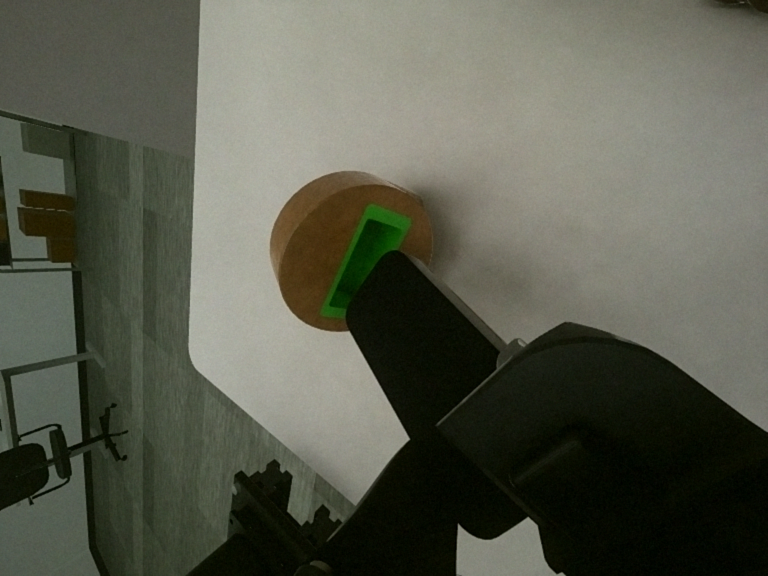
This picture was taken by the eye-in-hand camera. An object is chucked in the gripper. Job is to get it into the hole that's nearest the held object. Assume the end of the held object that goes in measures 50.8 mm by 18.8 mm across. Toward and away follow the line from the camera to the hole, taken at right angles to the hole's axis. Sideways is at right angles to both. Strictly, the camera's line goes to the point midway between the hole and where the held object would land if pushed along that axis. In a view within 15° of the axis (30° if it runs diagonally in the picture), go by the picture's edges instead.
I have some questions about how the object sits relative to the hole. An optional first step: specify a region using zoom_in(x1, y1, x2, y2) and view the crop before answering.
zoom_in(210, 170, 500, 460)
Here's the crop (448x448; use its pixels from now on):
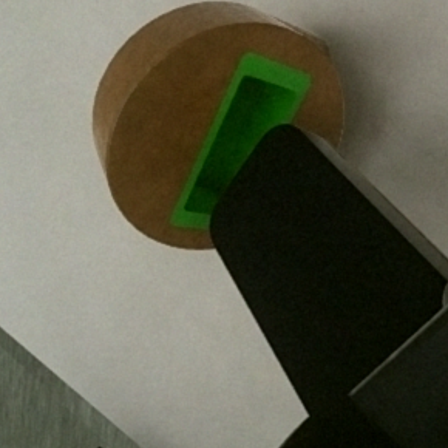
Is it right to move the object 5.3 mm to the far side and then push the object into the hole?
Not yet. That move goes the wrong way. Tilt the object's back end 6° to the near side, pivoting on its leading end. Turn it 8° counterclockwise, as seen from its back end. Move the object 5.3 mm to the near side. Then slide it straight in.
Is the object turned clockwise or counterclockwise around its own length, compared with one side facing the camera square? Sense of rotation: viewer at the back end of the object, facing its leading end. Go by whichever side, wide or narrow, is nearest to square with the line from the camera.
Counterclockwise
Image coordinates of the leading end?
[255, 174]
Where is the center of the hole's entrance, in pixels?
[239, 153]
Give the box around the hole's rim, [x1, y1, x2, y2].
[181, 72, 298, 217]
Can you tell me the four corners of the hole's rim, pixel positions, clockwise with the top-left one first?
[244, 72], [298, 92], [235, 217], [181, 211]
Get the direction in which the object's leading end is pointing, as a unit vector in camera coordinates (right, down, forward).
[-0.47, -0.61, 0.64]
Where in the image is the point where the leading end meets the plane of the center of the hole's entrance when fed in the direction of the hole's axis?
[245, 162]
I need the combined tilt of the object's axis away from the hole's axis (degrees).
6
